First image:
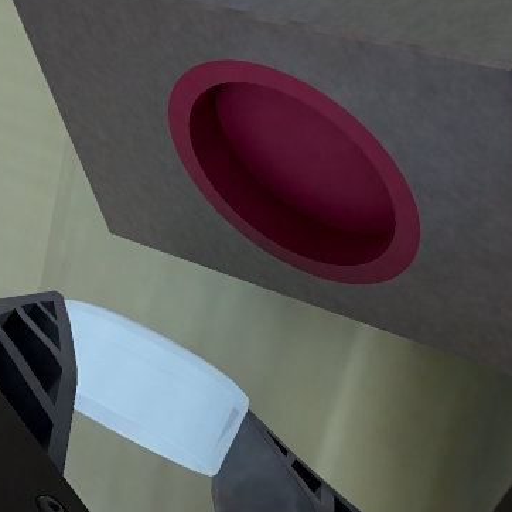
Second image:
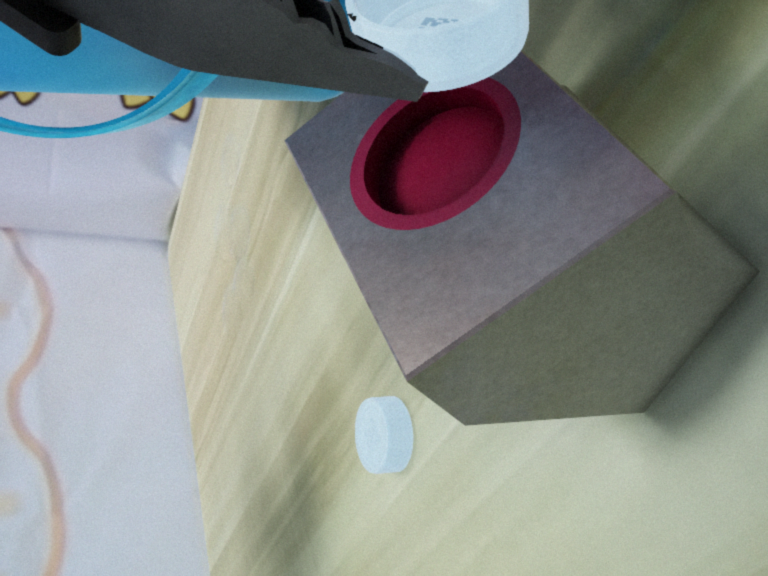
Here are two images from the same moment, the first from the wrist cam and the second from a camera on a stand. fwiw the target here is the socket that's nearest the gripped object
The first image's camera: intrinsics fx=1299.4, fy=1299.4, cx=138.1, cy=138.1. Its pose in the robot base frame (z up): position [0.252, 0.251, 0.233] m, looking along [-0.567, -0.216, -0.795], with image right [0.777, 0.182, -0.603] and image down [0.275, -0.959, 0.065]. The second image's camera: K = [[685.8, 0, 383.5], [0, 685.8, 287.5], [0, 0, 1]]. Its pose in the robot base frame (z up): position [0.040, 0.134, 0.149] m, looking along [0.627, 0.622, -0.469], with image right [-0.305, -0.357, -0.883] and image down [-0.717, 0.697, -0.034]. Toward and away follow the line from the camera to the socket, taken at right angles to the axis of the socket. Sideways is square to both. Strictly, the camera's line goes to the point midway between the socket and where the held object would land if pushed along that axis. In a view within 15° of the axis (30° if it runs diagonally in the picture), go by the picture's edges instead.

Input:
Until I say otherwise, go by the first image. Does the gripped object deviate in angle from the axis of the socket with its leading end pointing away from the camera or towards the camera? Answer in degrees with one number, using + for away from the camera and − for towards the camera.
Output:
-15
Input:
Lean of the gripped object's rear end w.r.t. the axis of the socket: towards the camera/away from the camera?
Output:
Away
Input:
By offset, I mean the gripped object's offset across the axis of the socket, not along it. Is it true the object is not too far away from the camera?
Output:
No
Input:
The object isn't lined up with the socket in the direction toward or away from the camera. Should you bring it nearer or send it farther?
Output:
Nearer
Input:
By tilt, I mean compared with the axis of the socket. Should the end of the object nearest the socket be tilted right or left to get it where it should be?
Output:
right
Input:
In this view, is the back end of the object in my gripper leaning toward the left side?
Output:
No
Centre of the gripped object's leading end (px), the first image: (155, 348)
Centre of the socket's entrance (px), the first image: (287, 177)
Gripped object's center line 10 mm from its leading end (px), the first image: (124, 408)
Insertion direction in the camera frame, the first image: [0.59, -0.63, 0.50]
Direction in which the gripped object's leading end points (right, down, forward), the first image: [0.47, -0.84, 0.27]
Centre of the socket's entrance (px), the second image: (430, 148)
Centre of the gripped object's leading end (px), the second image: (443, 43)
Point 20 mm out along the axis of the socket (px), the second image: (389, 92)
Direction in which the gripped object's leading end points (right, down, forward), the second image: [0.20, 0.62, 0.76]
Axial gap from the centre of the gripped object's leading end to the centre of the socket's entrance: 28 mm
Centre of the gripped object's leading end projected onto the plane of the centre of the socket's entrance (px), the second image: (496, 134)
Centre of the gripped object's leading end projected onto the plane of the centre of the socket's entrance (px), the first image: (257, 224)
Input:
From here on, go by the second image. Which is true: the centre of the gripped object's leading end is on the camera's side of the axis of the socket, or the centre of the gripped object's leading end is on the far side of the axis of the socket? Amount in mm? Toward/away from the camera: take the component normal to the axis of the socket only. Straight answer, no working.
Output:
Camera's side, 8 mm
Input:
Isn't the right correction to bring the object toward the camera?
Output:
No
